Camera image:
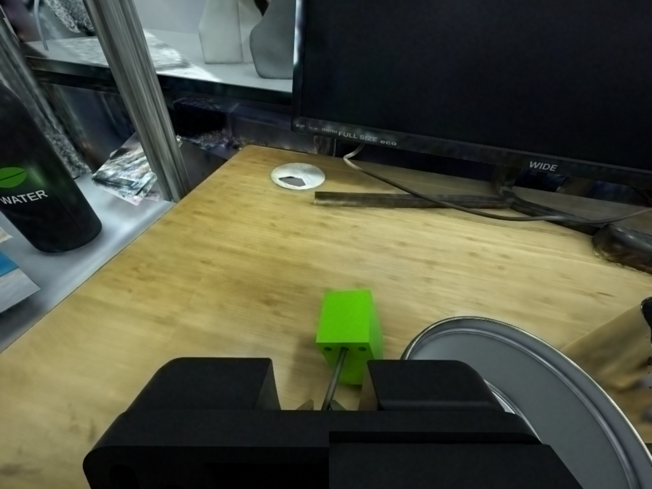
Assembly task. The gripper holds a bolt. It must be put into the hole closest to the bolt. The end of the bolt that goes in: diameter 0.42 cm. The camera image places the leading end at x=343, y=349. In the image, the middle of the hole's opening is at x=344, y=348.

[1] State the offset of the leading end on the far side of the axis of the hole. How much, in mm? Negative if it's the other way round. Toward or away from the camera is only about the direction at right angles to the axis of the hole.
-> 0
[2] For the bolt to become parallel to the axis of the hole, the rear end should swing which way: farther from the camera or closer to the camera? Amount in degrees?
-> 8.9° farther
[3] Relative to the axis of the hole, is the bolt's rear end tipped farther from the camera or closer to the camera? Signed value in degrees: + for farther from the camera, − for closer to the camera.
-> -8.9
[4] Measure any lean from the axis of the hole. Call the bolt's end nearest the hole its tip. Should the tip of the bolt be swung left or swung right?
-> It should be swung left.
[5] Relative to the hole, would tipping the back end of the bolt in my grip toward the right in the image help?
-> Yes
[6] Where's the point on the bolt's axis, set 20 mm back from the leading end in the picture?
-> x=335, y=377
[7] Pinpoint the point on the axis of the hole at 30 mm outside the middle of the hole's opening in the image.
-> x=339, y=398
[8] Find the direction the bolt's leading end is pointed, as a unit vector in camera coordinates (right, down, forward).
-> [0.32, -0.51, 0.80]
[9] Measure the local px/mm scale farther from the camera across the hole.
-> 0.7
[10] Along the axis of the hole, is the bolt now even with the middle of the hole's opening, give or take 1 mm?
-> Yes
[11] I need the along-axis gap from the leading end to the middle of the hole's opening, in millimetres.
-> 1
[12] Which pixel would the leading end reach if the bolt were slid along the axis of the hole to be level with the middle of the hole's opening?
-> x=344, y=348
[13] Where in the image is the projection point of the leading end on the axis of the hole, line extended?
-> x=344, y=350
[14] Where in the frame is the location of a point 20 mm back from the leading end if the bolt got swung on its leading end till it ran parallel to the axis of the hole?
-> x=340, y=381
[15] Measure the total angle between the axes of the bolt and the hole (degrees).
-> 13.6
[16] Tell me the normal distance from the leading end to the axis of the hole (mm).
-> 0
